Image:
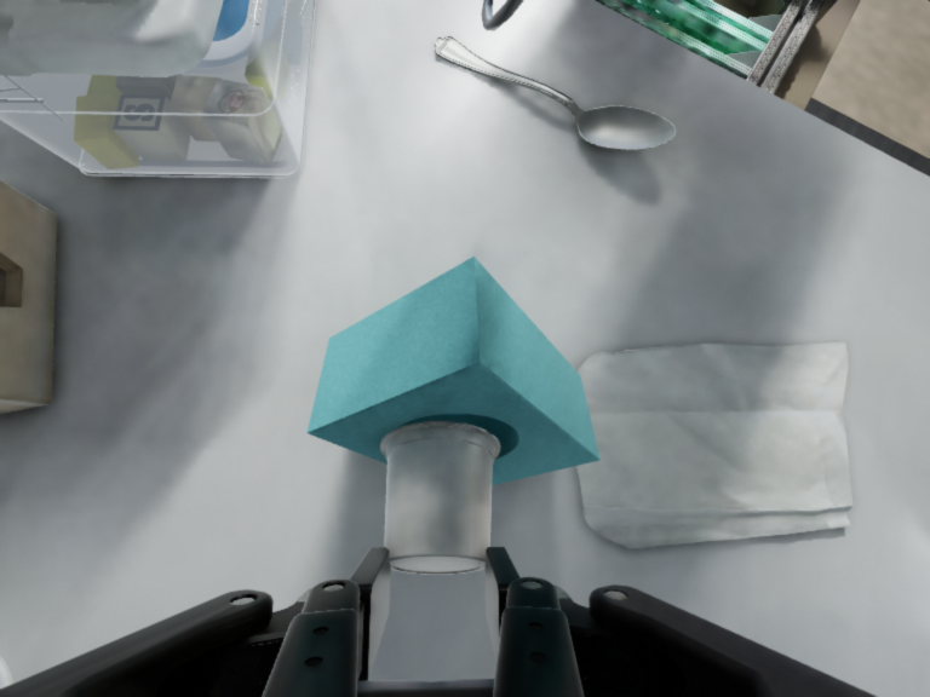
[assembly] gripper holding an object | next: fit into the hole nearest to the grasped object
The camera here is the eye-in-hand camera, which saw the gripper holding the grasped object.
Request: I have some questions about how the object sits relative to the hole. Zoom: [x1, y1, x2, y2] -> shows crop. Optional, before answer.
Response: [290, 360, 570, 640]
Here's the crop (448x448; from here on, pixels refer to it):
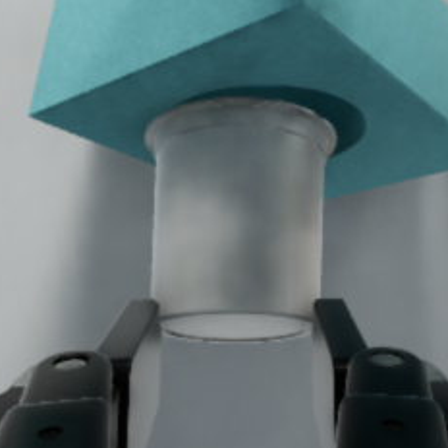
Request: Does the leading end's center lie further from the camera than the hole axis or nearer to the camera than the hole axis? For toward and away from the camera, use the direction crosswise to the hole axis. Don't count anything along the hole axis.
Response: further
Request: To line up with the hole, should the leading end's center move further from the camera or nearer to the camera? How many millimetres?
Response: nearer, 3.5 mm
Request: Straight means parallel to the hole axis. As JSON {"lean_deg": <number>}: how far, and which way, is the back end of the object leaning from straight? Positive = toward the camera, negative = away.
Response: {"lean_deg": 2}
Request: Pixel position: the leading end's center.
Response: (241, 141)
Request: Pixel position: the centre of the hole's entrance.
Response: (263, 132)
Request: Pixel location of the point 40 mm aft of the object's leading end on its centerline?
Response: (235, 309)
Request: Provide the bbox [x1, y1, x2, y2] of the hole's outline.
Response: [159, 85, 366, 167]
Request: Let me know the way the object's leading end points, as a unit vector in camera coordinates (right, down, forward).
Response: [-0.01, -0.78, 0.62]
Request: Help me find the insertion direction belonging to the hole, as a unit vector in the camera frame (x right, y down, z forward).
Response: [-0.02, -0.80, 0.59]
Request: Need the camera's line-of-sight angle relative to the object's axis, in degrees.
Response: 66°
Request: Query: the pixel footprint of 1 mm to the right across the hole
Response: 3.8
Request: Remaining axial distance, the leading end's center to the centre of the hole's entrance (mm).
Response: 1.0 mm
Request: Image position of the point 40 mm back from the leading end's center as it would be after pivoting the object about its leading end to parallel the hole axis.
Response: (238, 310)
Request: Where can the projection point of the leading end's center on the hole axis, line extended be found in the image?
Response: (263, 135)
